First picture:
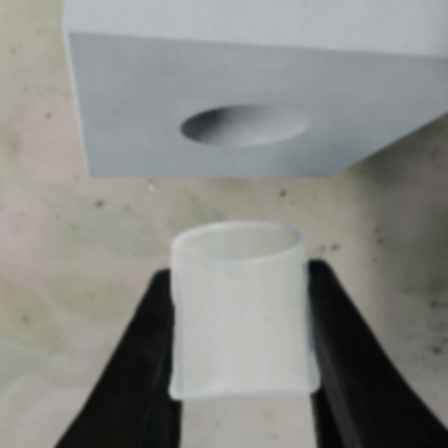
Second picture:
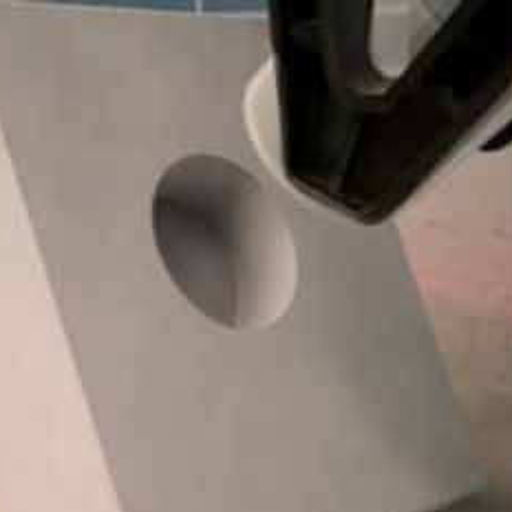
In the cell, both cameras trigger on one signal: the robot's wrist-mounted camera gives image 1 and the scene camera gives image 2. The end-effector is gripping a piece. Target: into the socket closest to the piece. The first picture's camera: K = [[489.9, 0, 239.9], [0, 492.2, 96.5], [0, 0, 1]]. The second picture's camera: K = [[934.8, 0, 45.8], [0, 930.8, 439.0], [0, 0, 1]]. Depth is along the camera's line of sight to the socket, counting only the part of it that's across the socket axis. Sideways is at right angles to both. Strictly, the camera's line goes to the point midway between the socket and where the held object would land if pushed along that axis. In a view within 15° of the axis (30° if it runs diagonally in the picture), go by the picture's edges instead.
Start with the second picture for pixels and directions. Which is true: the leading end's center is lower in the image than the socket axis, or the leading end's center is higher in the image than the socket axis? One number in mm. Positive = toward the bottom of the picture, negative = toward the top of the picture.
-3.8

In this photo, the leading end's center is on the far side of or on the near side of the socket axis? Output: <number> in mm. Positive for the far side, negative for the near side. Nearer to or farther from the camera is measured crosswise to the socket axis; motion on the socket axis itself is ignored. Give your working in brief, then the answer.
The second picture: leading end at (327, 145), socket at (227, 240)
The first picture: leading end at (238, 242), socket at (245, 127)
Let g be the gap along the axis, d the offset away from the second picture's camera, and s the offset downward in the second picture
s ≈ -3.8 mm
In the second picture it looks 16.5 mm out along the axis: 0.75 g + 0.66 d + 0.01 s = 16.5
In the first picture it looks -2.8 mm across the axis (right is positive): 1.0 d + 0.04 s = -2.8
Solving: g = 24.4 mm, d = -2.6 mm
So: -2.6

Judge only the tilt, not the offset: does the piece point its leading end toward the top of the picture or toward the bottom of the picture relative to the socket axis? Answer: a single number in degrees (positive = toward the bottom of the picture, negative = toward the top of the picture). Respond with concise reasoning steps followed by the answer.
Leading end at (327, 145)
10 mm back along its center line: (381, 90)
If it were straight, that would be at (391, 104)
The difference has a component of 17.0 px toward the top of the picture
At about 8.45 px/mm, that's 17.0 / 8.45 = 2.0 mm
Its tail end leans asin(2.0 / 10) = 12° that way, so its leading end points toward the bottom of the picture
So: +12
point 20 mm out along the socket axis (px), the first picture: (251, 221)
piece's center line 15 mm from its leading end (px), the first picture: (242, 327)
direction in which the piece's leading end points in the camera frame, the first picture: [-0.05, -0.84, 0.55]
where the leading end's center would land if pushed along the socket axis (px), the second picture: (204, 225)
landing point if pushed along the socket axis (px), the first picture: (232, 123)
